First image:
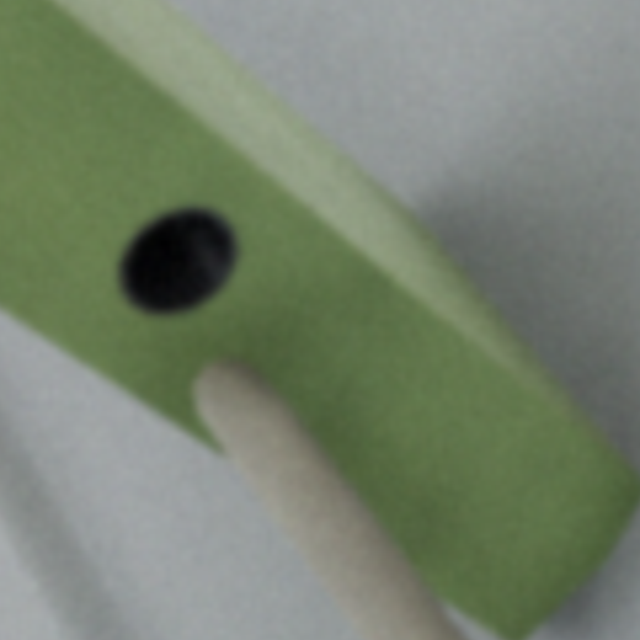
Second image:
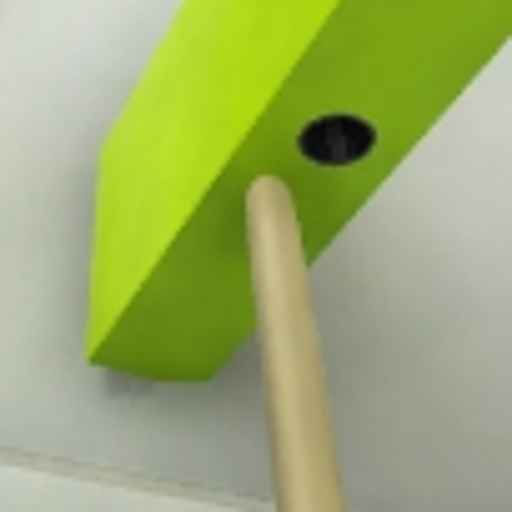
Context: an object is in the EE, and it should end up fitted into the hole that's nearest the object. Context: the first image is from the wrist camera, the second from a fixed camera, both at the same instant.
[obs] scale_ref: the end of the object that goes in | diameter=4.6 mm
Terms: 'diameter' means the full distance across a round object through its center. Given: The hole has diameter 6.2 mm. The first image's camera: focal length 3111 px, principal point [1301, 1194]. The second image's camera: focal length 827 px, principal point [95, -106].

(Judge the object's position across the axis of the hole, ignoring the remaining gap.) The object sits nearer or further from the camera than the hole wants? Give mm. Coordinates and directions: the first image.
Further, 7.5 mm.
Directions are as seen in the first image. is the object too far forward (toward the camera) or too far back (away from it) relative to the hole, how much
too far back, 7.5 mm
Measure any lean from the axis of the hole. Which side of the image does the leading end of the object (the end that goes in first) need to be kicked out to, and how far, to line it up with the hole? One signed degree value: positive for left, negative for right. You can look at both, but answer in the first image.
2°
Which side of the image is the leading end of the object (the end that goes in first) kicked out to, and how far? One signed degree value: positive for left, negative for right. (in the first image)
-2°
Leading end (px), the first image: [221, 380]
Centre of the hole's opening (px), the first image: [179, 262]
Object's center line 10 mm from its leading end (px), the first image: [303, 491]
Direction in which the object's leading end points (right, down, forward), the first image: [-0.59, -0.72, 0.36]
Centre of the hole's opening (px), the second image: [336, 140]
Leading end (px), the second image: [267, 187]
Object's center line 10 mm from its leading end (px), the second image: [280, 282]
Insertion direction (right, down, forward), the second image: [0.06, -0.54, 0.84]
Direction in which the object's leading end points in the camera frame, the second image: [0.07, -0.50, 0.86]
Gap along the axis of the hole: 1.5 mm
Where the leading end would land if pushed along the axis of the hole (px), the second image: [265, 174]
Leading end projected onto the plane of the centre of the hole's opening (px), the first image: [207, 364]
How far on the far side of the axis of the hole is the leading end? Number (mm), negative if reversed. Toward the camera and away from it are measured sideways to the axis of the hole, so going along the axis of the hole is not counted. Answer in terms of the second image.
3.5
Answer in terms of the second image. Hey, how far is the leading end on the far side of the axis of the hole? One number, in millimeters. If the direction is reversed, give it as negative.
3.5
